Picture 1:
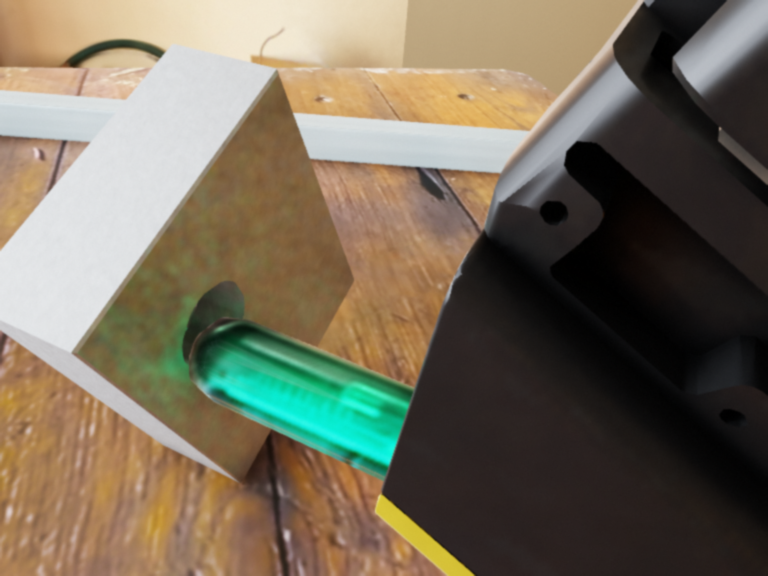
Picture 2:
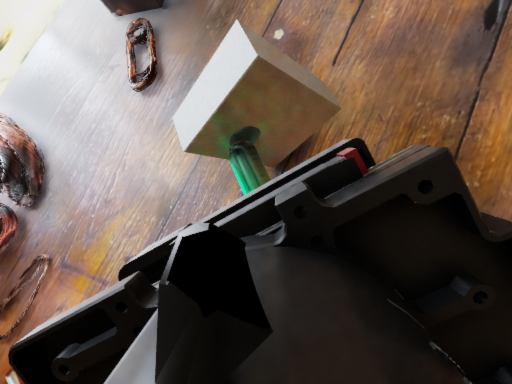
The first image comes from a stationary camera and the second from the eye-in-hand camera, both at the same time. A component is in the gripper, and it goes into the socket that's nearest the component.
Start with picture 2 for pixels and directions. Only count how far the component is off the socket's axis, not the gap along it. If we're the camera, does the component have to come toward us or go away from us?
toward us
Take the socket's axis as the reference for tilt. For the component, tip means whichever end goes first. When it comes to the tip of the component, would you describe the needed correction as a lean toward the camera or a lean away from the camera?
Away
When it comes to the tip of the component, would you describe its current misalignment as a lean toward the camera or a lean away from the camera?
Toward
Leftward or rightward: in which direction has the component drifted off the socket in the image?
Leftward
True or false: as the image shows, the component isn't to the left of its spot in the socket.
False
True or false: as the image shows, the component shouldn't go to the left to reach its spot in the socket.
True
